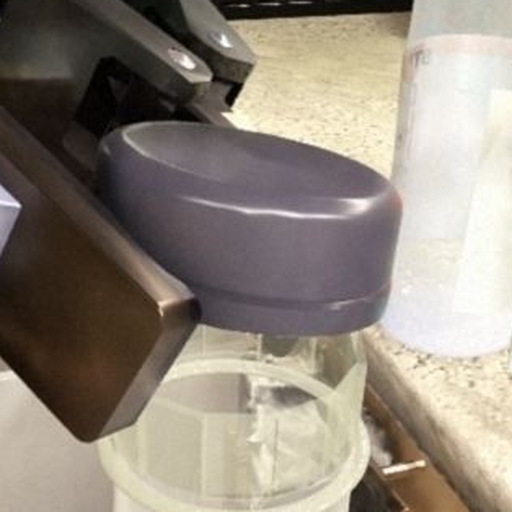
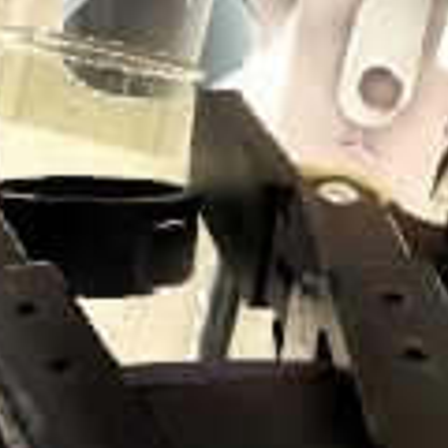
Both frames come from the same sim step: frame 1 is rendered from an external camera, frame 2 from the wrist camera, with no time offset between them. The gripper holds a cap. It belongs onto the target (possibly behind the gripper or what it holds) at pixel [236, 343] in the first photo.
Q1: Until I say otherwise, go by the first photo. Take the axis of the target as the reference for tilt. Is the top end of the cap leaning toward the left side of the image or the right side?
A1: Right side
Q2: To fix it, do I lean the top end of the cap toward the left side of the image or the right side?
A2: Left side
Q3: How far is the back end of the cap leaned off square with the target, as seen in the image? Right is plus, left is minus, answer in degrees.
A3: 7°
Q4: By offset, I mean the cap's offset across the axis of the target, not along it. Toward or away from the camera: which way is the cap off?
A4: Away from the camera
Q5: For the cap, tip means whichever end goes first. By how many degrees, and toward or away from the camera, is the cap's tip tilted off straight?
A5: 10 degrees, toward the camera.
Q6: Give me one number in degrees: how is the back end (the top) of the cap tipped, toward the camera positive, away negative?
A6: -10°
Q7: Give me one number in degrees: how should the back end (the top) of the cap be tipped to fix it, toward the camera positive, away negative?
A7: +10°
